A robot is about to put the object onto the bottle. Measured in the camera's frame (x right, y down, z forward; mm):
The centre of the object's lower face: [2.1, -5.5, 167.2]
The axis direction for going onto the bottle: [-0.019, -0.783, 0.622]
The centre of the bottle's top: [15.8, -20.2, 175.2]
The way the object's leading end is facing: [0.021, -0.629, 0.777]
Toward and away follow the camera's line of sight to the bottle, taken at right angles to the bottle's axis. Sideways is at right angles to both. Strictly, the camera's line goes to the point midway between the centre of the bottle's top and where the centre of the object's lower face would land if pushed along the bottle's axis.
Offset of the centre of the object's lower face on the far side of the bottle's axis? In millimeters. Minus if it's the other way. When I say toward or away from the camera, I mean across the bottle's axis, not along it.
1.6

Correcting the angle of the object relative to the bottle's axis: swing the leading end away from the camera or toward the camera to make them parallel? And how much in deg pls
12.7 deg toward

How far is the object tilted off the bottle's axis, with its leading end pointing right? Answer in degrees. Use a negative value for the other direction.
1.2

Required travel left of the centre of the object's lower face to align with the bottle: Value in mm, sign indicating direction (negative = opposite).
-14.2
